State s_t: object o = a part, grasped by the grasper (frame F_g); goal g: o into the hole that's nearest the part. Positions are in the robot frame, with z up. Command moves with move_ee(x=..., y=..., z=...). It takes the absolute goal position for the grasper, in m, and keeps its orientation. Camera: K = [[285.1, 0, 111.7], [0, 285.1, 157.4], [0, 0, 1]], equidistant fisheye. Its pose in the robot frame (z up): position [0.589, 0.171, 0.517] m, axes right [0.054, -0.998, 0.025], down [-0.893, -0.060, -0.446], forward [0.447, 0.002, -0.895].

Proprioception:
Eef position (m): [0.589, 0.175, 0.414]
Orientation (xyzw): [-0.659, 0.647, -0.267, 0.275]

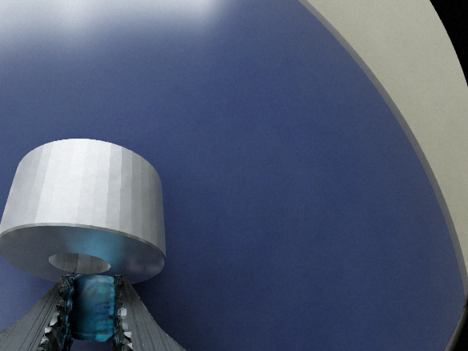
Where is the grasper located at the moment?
[0.589, 0.175, 0.414]

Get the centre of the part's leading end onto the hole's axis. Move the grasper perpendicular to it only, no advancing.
move_ee(x=0.590, y=0.181, z=0.417)
